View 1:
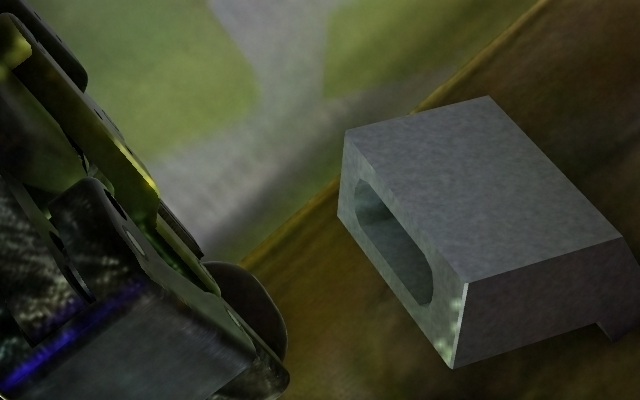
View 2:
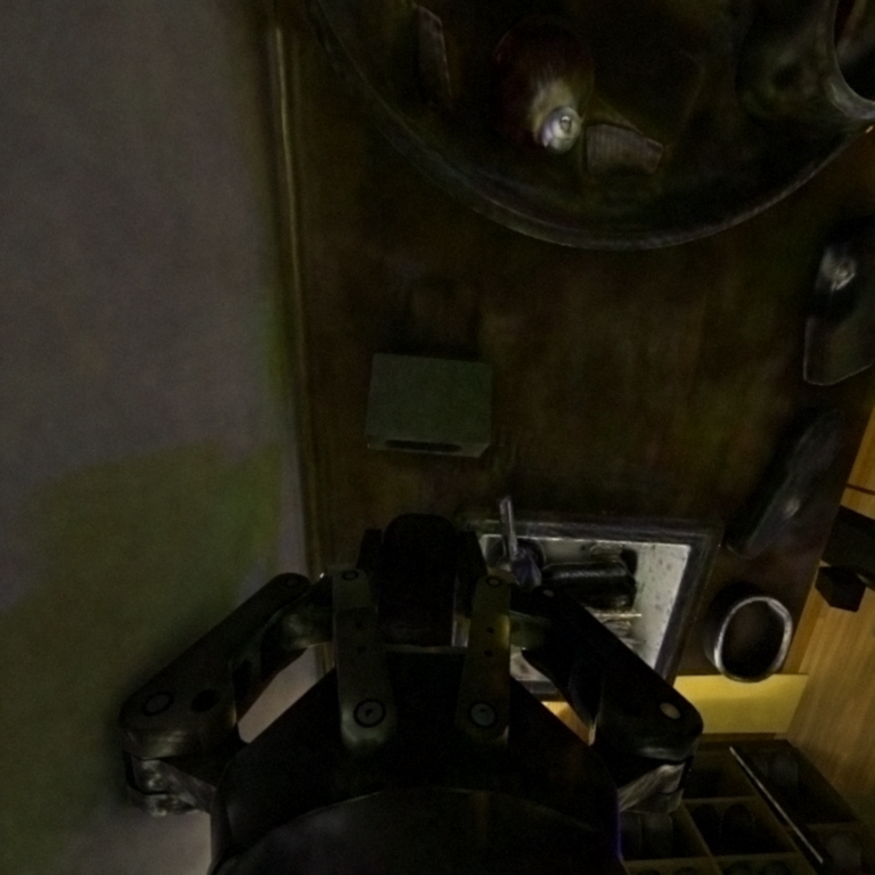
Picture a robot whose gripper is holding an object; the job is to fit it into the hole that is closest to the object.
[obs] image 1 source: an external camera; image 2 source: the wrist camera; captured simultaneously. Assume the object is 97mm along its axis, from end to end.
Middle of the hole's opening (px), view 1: (392,241)
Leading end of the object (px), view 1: (272,303)
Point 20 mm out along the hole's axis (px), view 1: (314,263)
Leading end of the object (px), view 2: (422,513)
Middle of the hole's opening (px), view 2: (423,446)
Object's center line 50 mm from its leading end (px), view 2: (414,621)
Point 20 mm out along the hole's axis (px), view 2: (420,487)
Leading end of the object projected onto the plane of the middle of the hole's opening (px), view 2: (426,450)
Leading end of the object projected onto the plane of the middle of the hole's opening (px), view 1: (394,268)

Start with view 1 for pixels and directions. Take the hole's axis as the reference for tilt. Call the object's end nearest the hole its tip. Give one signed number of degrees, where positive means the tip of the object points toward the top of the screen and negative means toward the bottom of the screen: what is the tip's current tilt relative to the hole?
8

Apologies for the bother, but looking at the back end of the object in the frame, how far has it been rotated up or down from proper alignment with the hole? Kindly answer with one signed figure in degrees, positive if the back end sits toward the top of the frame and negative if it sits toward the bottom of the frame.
-8°

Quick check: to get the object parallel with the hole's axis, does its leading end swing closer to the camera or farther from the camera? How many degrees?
Farther, 8°

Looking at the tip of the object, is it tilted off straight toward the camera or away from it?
Toward

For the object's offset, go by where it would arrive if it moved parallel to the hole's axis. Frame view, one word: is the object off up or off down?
down

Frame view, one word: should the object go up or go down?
up

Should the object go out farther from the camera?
No

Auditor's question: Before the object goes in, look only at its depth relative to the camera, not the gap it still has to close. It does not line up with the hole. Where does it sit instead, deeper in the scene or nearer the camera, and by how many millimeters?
Deeper in the scene, 3.1 mm

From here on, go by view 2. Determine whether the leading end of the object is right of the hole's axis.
Yes

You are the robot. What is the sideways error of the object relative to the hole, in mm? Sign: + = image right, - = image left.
+2.0 mm

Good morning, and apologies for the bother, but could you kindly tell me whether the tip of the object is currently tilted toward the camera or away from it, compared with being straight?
Toward

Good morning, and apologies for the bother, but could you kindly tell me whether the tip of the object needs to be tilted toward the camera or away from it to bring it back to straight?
Away
